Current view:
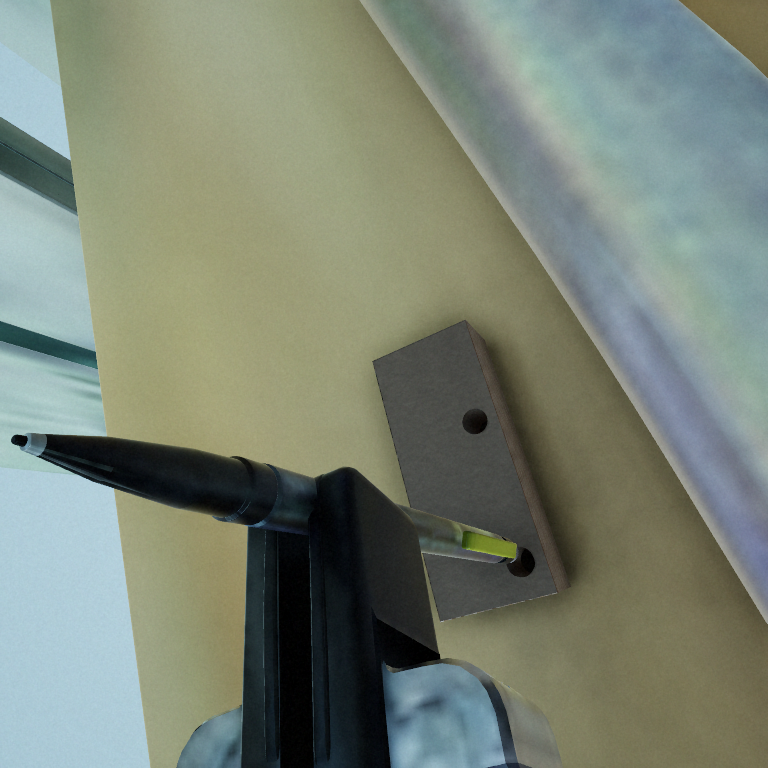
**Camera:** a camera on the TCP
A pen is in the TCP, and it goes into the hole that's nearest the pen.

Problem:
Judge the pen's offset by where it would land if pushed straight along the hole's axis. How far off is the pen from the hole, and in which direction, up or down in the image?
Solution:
3 mm up

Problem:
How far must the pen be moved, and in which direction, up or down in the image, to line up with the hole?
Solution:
3 mm down

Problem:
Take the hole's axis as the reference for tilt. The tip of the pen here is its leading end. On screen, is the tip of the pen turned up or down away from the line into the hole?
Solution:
down

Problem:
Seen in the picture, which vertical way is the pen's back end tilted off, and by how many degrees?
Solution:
Up, 5°

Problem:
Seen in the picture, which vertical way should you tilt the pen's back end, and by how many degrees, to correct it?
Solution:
Down, 5°

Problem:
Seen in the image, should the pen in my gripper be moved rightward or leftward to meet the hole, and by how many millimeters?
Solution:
Rightward, 1 mm

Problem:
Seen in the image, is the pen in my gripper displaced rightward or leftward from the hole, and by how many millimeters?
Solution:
Leftward, 1 mm

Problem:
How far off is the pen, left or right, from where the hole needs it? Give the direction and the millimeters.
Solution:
1 mm left
